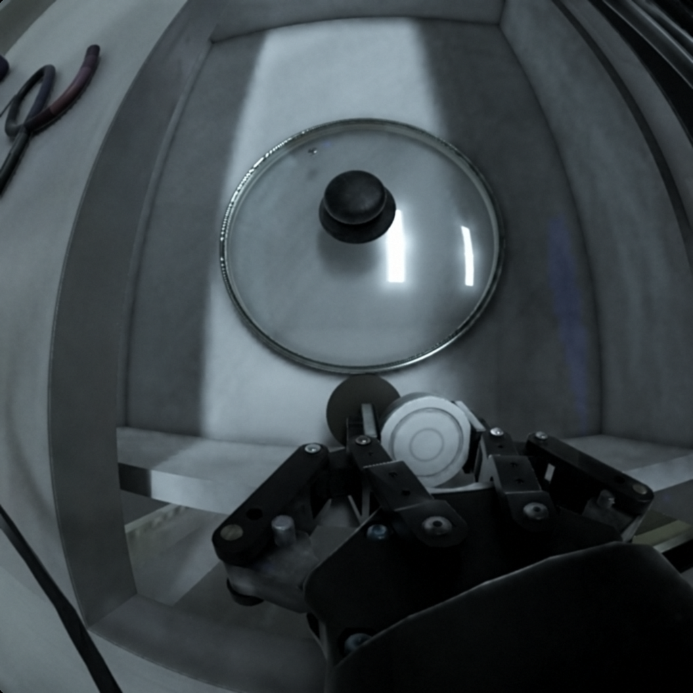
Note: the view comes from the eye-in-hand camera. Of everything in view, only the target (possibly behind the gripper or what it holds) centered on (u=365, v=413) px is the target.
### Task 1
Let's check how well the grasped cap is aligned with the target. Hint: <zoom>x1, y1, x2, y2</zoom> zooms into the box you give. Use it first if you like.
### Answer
<zoom>320, 300, 570, 550</zoom>
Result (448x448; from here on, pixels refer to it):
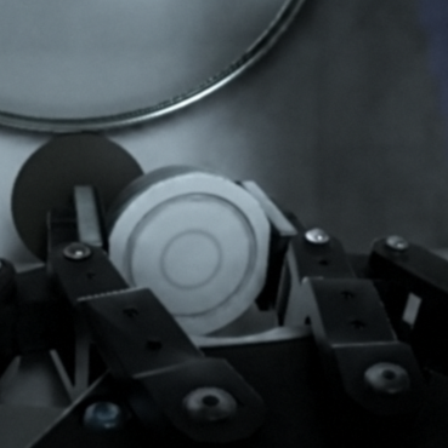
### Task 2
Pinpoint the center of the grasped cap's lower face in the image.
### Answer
(179, 243)
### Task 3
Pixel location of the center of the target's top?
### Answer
(81, 204)
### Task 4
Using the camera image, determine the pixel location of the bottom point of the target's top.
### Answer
(80, 273)
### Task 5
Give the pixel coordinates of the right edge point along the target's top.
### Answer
(152, 203)
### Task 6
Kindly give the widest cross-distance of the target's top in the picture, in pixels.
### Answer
141 px
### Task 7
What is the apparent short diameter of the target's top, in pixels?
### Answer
139 px
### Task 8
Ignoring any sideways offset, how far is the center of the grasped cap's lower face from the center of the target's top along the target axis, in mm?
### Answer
Hard to tell from nearly end-on: roughly 18 to 36 mm. A side view would help.
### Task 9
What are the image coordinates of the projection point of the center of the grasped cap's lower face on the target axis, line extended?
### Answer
(76, 210)
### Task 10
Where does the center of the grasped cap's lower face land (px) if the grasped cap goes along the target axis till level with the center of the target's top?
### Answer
(170, 233)
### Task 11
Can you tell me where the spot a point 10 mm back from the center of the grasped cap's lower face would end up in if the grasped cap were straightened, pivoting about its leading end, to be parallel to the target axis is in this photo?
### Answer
(183, 248)
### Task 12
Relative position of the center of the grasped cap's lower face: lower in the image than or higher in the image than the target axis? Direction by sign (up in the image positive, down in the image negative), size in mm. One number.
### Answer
-9
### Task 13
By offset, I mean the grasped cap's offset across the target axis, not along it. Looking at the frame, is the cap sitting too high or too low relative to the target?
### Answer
Too low
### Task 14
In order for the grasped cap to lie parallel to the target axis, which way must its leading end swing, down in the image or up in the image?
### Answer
Down
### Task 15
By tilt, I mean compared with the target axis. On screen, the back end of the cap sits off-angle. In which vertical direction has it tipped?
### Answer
Down
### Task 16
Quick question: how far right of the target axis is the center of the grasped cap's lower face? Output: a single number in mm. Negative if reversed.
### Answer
26
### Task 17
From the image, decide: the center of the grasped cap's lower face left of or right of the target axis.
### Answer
Right
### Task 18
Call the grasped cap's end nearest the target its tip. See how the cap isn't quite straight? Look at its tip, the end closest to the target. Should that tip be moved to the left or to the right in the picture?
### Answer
Right
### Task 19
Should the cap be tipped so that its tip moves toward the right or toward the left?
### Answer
Its tip should move toward the right.
